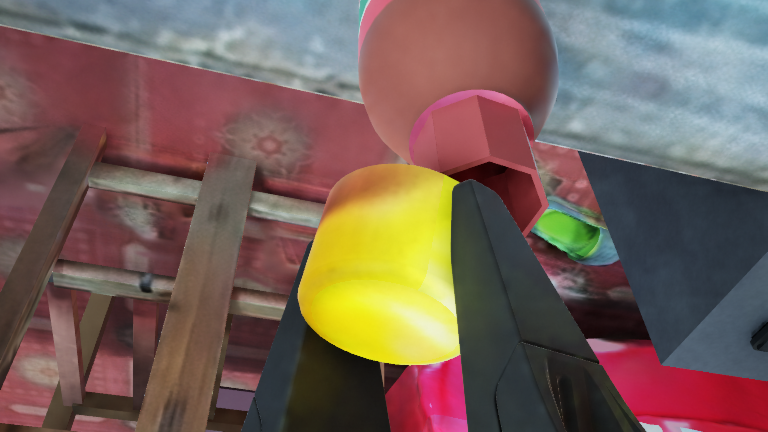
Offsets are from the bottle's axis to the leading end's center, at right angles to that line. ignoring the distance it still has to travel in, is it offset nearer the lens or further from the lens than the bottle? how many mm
nearer the lens, 7.8 mm

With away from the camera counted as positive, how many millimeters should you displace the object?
7.8 mm

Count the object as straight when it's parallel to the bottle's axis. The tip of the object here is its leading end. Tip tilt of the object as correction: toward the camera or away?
As correction, the tip should be tilted 6° away from the camera.

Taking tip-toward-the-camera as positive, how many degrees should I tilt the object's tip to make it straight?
-6 degrees

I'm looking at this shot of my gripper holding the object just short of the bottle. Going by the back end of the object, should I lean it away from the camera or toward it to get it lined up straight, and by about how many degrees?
Toward the camera, 6°

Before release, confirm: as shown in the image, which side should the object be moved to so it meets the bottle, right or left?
Right

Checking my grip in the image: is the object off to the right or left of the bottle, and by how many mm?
Left, 16.1 mm

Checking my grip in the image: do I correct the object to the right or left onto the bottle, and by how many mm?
Right, 16.1 mm

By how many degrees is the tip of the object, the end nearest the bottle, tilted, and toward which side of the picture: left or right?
13° to the right

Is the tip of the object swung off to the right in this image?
Yes.

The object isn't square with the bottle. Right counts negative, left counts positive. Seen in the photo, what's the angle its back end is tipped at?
13°
